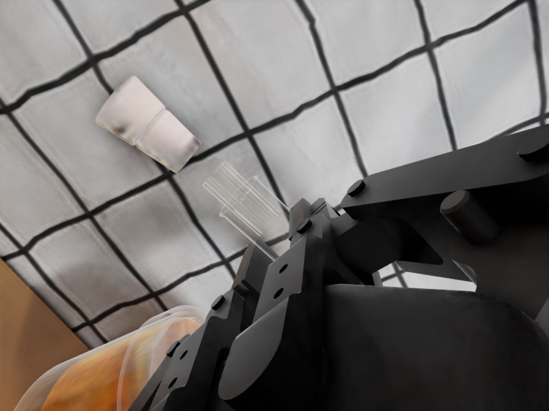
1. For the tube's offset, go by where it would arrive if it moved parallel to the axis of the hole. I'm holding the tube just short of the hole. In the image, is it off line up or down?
up
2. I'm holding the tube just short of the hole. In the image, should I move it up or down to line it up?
down
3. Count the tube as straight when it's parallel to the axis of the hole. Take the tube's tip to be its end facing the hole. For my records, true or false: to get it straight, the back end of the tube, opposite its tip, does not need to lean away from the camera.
False
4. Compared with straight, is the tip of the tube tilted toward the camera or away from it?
The tip is tilted 4° away from the camera.
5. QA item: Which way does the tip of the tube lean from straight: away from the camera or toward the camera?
The tip leans 4° away from the camera.
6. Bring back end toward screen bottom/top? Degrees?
Toward screen top, 3°
